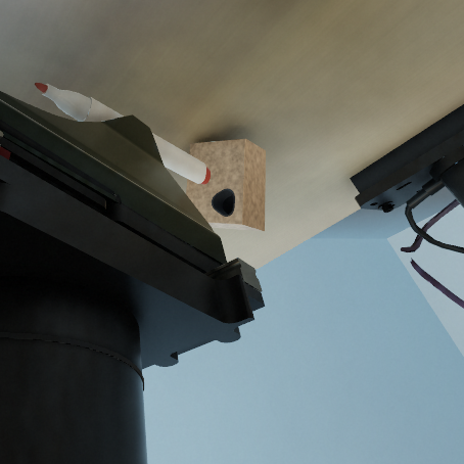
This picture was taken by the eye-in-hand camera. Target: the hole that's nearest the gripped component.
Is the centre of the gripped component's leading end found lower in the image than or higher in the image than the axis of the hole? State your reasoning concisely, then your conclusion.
Leading end at (204, 176), hole at (224, 202)
Gap along the axis ≈ 30.3 mm
Pushed straight in, it lands at (230, 187)
Its miss has a component of 16.3 px up in the image
Scale that way ≈ 1.62 px/mm
Offset = 16.3 / 1.62 = 10.1 mm
=> Higher
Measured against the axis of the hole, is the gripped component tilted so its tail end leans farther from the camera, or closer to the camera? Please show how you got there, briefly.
Leading end at (204, 176)
50 mm back along its center line: (147, 145)
If it were straight, that would be at (149, 153)
The difference has a component of 5.1 px farther from the camera
At about 1.47 px/mm, that's 5.1 / 1.47 = 3.5 mm
Its tail end leans asin(3.5 / 50) = 4° that way, so its leading end points closer to the camera
=> Farther
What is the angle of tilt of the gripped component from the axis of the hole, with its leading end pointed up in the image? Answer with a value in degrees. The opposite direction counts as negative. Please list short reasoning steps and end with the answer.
Leading end at (204, 176)
50 mm back along its center line: (147, 145)
If it were straight, that would be at (149, 153)
The difference has a component of 7.3 px up in the image
At about 2.01 px/mm, that's 7.3 / 2.01 = 3.6 mm
Its tail end leans asin(3.6 / 50) = 4° that way, so its leading end points down in the image
=> -4
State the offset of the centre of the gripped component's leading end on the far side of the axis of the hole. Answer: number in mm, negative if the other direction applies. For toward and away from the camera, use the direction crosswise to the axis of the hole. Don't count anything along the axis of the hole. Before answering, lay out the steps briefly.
Leading end at (204, 176), hole at (224, 202)
Gap along the axis ≈ 30.3 mm
Pushed straight in, it lands at (230, 187)
Its miss has a component of 1.3 px closer to the camera
Scale that way ≈ 1.43 px/mm
Offset = 1.3 / 1.43 = 0.9 mm
=> -0.9
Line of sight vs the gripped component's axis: 39°
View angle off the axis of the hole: 31°
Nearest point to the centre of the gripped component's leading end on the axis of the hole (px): (197, 192)
